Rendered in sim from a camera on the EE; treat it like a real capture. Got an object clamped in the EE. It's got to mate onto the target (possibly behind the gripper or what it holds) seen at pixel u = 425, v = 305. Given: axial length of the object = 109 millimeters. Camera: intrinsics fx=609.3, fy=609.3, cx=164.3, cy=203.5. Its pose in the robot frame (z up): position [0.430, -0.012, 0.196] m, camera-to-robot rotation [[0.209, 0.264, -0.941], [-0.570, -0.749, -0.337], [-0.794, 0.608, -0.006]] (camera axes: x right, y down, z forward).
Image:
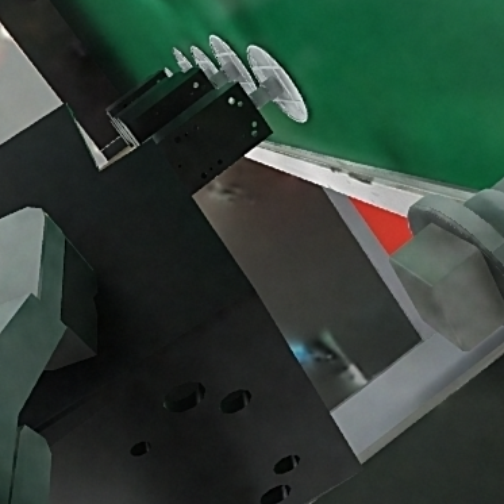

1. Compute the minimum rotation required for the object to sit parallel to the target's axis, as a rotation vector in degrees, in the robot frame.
[4, 3, 0]
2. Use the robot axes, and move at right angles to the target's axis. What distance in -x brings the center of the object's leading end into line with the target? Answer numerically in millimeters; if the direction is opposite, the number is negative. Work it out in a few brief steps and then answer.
Move down in the image ≈ 16.7 mm, along [0.60, -0.80, 0.00]
Move away from the camera ≈ 0.7 mm, along [-0.80, -0.60, 0.00]
x: 16.7 × 0.6 + 0.7 × -0.8 = 9.5 mm
Answer: -9.5
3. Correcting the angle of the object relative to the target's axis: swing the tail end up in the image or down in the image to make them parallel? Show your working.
Leading end at (262, 309)
30 mm back along its center line: (126, 395)
If it were straight, that would be at (133, 408)
The difference has a component of 14.4 px up in the image
At about 5.51 px/mm, that's 14.4 / 5.51 = 2.6 mm
Its tail end leans asin(2.6 / 30) = 5° that way, so its leading end points down in the image
Answer: down
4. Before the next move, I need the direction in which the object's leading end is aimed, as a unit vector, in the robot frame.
[0.06, -0.07, -1.00]
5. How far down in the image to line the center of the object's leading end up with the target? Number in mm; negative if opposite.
16.7
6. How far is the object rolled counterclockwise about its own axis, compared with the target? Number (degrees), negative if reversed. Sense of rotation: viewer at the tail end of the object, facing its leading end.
-12
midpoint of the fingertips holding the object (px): (139, 364)
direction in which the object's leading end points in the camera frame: [0.84, -0.54, -0.02]
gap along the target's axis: 23.4 mm
